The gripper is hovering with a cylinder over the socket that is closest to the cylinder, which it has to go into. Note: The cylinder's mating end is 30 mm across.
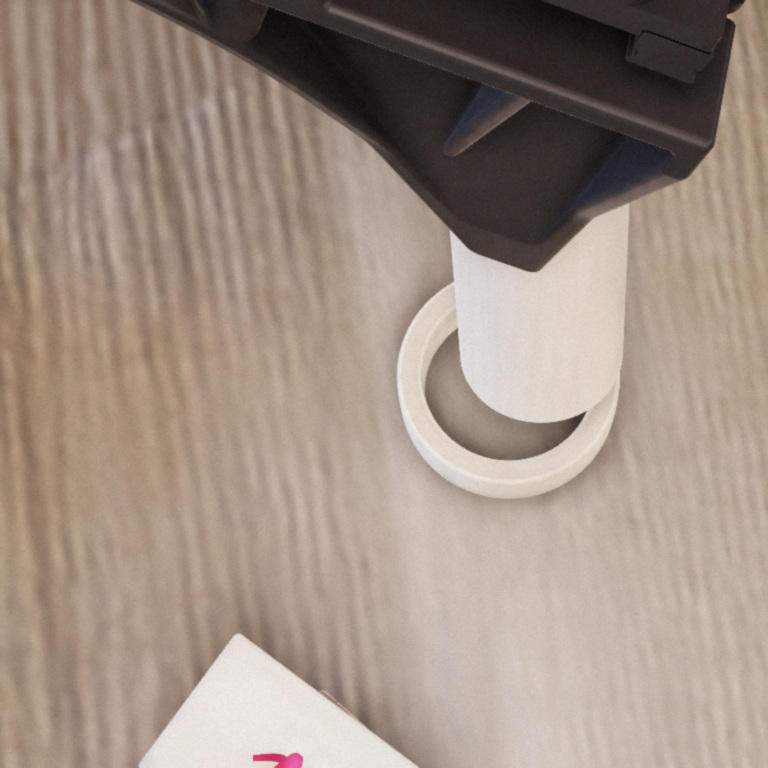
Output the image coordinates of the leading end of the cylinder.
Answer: (541, 351)
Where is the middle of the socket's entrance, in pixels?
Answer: (507, 374)
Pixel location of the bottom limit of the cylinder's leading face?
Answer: (542, 422)
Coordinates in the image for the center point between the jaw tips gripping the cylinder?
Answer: (518, 177)
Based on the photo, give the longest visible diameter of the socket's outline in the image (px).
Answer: 177
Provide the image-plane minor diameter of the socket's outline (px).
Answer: 171
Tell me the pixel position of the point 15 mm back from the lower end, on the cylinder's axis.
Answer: (540, 309)
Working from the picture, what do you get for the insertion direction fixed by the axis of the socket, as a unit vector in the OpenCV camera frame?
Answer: [0.05, 0.24, 0.97]
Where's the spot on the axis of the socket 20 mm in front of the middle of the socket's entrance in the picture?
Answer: (508, 347)
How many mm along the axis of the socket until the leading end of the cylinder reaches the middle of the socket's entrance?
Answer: Can't tell exactly when looking along the axis: roughly 0 to 40 mm. A side view would settle it.
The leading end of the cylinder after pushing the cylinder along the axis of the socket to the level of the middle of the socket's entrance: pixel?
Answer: (540, 364)
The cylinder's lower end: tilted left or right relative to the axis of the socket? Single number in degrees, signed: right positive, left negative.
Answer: 1
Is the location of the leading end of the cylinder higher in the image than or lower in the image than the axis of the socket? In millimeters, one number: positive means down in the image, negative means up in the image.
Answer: -2
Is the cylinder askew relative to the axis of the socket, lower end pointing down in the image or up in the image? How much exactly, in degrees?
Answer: 16 degrees down
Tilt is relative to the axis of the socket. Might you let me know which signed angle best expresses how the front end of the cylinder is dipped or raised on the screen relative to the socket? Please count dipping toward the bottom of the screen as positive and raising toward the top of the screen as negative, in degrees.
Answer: +16°
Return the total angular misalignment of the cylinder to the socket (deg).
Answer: 16
